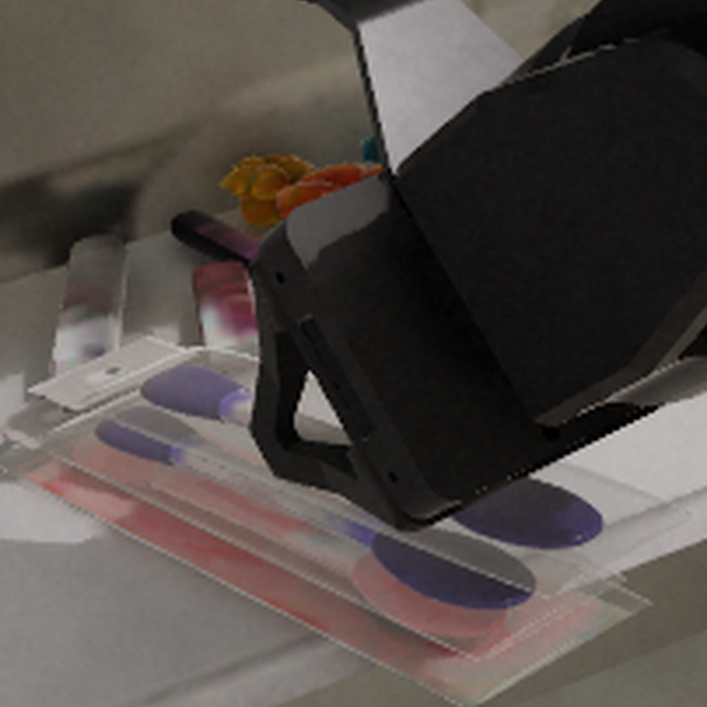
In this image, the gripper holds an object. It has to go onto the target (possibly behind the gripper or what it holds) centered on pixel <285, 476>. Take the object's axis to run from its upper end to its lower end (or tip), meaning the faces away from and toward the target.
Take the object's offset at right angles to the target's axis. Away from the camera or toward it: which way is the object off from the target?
away

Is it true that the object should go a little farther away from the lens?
No

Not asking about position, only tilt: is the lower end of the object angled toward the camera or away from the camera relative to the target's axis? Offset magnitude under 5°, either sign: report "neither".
neither

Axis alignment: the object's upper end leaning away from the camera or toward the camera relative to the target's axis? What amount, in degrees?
1° away

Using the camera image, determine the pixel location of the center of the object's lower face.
[307, 449]

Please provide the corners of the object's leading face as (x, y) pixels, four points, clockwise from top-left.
[28, 394], [149, 340], [679, 522], [533, 605]

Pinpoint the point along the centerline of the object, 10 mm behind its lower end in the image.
[301, 413]

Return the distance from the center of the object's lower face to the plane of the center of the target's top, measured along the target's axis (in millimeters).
2.9

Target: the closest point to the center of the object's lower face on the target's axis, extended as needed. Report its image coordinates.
[283, 466]

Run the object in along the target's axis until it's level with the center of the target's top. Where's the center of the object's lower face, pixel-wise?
[309, 459]

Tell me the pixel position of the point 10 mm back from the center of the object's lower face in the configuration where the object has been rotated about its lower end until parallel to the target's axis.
[302, 413]
